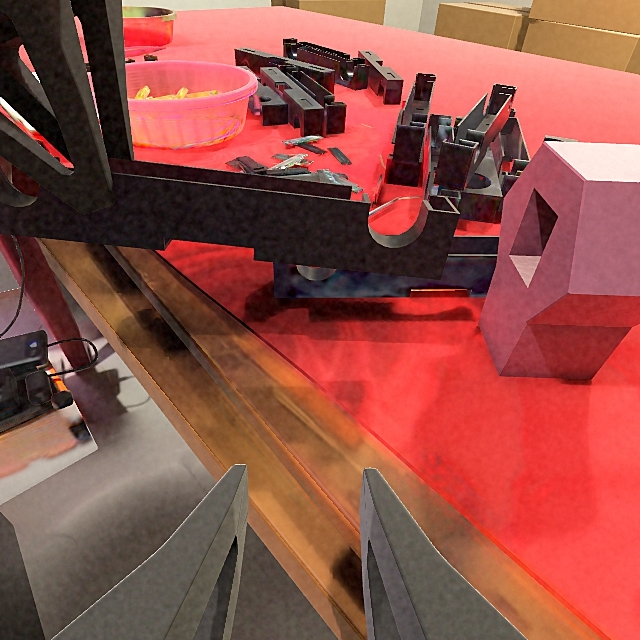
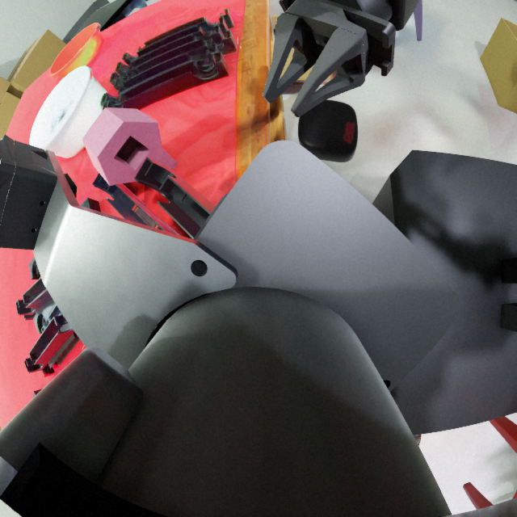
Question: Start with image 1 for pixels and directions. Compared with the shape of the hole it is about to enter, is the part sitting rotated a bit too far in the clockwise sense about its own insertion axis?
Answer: No

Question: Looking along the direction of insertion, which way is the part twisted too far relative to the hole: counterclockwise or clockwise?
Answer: counterclockwise

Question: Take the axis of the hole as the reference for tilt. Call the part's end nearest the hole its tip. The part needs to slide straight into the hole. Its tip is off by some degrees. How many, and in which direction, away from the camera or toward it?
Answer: 2.5 degrees, away from the camera.

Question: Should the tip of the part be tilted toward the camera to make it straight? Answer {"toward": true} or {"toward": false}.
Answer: {"toward": true}

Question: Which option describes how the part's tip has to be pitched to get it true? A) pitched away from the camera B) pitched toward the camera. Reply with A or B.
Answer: B

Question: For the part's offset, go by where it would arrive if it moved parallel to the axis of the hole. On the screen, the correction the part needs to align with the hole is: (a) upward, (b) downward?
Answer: (a) upward

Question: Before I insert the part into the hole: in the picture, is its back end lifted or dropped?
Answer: Lifted

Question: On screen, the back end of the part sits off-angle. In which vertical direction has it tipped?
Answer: Up

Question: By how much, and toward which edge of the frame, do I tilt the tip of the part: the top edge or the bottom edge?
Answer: 4.1° toward the top edge

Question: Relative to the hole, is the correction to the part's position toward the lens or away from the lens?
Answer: Toward the lens
